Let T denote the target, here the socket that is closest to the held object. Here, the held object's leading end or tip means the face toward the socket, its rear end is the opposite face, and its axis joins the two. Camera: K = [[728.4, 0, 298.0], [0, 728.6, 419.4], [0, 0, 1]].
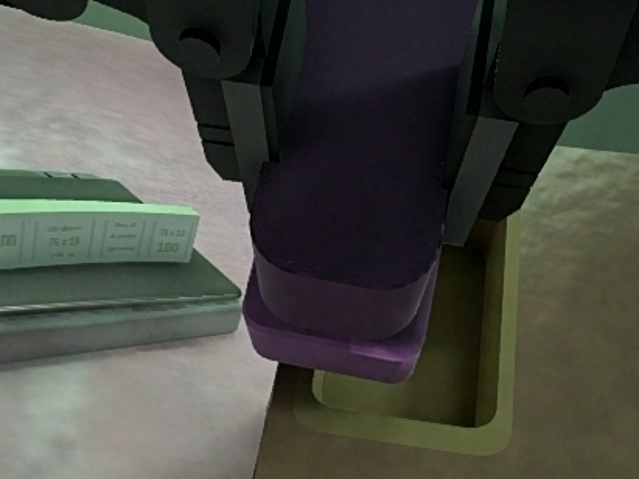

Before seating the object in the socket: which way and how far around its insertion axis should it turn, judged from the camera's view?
counterclockwise 2.4°

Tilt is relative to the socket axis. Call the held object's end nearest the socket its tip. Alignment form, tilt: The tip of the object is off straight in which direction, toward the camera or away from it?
The tip is off straight by 14.2° away from the camera.

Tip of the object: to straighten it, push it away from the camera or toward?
Toward

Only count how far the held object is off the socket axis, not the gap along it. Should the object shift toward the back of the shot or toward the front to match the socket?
Toward the front

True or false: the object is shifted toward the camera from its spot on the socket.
False

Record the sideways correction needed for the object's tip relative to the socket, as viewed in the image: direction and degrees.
Right, 2.3°

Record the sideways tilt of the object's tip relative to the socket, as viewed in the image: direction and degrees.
Left, 2.3°

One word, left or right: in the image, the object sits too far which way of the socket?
left
